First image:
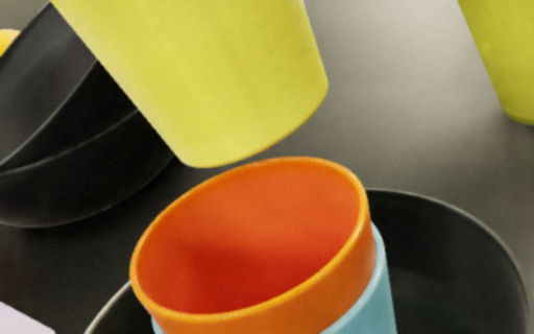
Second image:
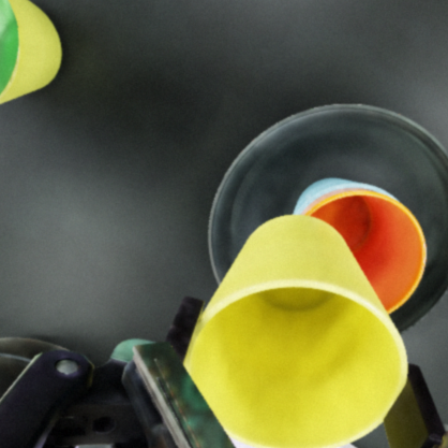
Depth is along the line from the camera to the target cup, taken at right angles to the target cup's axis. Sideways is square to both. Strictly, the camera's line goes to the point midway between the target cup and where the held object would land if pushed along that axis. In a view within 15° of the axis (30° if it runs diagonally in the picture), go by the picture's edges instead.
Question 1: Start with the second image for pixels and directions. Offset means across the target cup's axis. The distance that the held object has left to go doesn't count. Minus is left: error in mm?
-30.1 mm

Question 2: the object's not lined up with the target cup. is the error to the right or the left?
to the left

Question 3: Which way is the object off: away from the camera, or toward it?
toward

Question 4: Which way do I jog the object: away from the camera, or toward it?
away

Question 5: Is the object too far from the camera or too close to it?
Too close to the camera, by 17.6 mm.

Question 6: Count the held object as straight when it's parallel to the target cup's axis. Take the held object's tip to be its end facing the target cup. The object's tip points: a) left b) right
b

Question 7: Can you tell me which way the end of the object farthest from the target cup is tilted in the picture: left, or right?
Left

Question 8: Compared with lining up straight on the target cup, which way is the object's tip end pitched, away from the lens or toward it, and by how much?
Toward the lens, 6°
